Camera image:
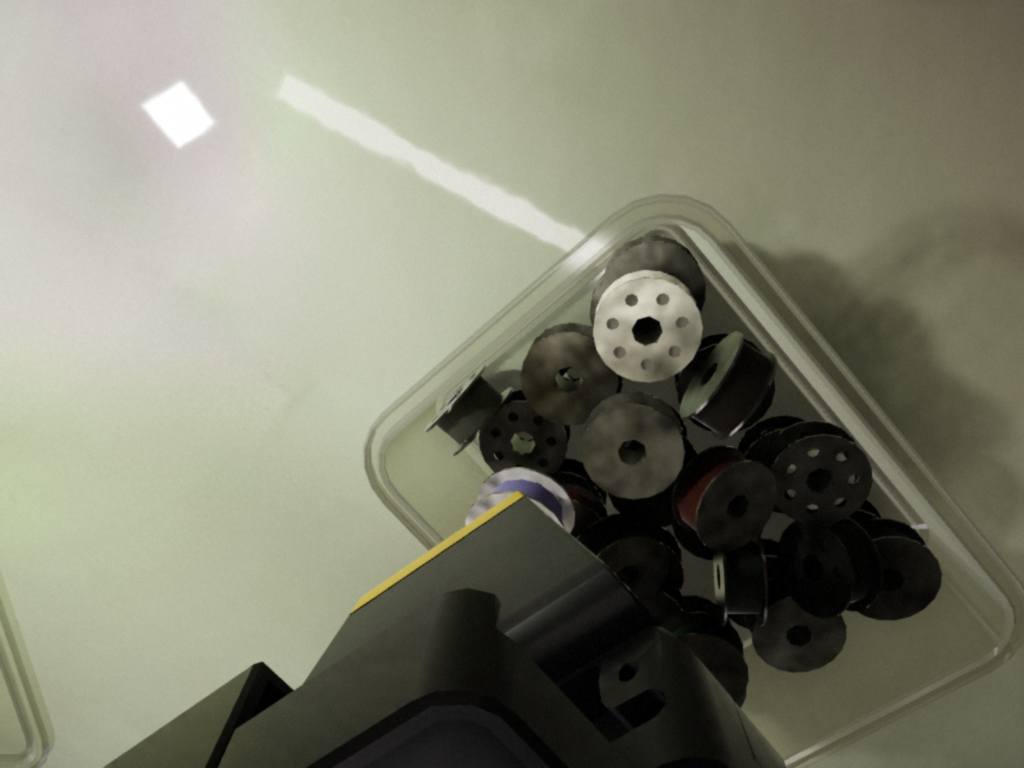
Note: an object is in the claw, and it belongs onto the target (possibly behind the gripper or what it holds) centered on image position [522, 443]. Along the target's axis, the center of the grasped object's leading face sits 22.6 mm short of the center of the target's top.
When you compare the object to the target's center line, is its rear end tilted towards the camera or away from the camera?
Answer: away
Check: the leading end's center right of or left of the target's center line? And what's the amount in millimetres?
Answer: right, 5 mm
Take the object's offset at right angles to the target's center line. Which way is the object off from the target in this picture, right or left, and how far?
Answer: Right, 5 mm
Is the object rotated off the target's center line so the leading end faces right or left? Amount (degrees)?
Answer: right, 4°
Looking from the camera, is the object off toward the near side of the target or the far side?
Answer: Far side
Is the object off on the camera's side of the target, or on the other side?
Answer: the other side
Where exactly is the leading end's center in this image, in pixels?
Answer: [526, 508]
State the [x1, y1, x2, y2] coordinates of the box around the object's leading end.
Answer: [478, 467, 575, 547]
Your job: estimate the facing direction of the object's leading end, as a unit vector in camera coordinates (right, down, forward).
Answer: [0.26, -0.48, 0.84]
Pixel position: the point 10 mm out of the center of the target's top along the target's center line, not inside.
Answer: [516, 460]
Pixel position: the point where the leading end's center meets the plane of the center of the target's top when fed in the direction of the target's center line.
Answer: [538, 463]
